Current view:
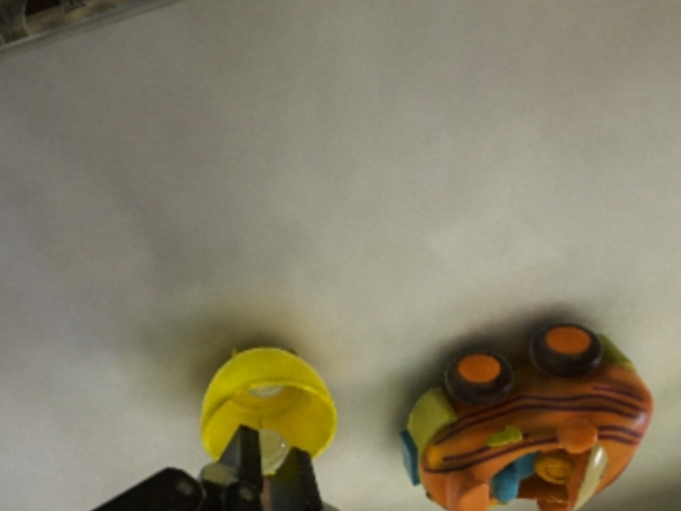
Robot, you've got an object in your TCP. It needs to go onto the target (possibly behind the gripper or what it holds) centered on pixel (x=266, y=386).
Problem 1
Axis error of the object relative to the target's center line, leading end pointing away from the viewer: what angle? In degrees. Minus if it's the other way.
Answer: 15
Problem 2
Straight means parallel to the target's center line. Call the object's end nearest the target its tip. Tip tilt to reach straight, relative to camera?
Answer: 15° toward the camera.
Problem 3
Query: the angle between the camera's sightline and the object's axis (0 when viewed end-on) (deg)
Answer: 35°
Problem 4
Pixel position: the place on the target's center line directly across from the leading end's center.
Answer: [278, 446]
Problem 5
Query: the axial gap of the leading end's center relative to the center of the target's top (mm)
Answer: 36.2 mm
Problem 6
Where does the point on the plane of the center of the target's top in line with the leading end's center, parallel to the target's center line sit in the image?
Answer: [253, 388]
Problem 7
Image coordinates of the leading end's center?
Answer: [263, 448]
